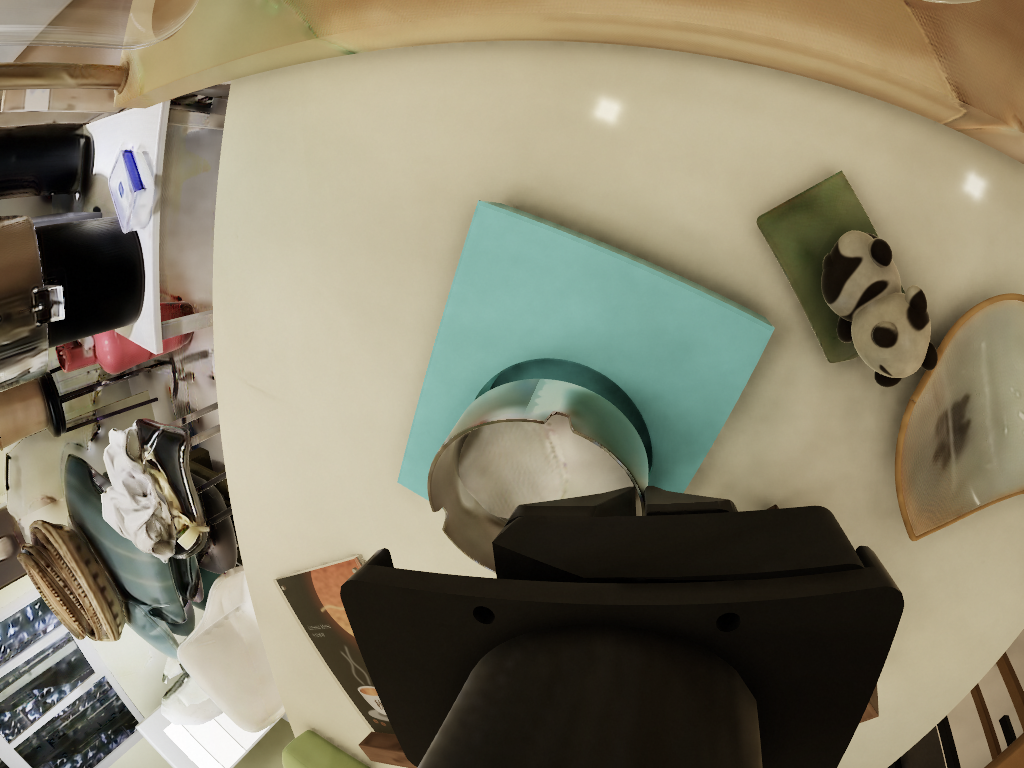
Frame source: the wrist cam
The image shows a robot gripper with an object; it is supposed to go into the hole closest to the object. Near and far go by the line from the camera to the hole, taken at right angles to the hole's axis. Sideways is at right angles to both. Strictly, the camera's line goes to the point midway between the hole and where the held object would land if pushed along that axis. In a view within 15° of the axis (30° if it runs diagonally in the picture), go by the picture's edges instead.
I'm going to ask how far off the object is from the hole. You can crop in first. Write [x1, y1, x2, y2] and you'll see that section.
[390, 310, 730, 650]
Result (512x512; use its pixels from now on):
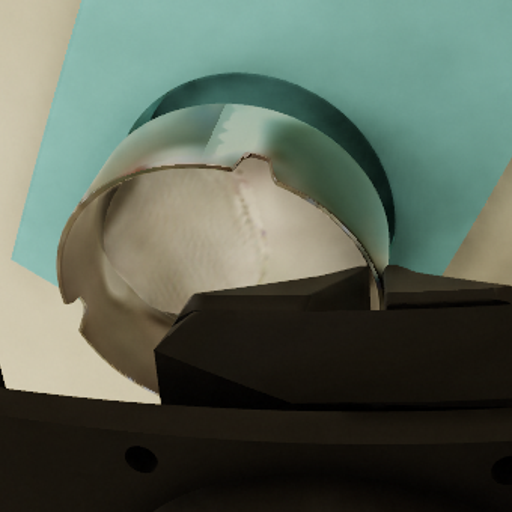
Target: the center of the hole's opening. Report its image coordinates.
(247, 216)
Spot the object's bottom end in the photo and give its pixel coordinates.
(238, 234)
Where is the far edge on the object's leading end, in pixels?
(177, 319)
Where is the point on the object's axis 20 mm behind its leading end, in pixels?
(223, 281)
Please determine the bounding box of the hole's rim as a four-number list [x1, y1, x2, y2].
[114, 73, 394, 339]
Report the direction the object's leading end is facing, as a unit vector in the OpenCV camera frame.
[0.25, -0.45, 0.86]
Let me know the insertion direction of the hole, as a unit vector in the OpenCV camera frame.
[0.36, -0.29, 0.89]
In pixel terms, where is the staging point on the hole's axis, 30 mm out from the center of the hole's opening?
(213, 266)
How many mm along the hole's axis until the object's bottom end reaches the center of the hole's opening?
10.2 mm
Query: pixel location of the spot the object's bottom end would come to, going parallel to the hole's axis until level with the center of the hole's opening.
(248, 218)
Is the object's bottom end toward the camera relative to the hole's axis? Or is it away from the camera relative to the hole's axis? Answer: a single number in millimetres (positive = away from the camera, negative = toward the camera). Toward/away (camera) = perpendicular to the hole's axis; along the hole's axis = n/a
+0.4
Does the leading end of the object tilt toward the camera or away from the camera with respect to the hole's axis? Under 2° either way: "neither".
toward
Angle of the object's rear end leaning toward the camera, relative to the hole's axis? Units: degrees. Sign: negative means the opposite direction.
-5
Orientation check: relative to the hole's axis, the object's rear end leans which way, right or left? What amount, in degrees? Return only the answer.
right, 10°
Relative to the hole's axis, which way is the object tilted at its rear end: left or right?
right
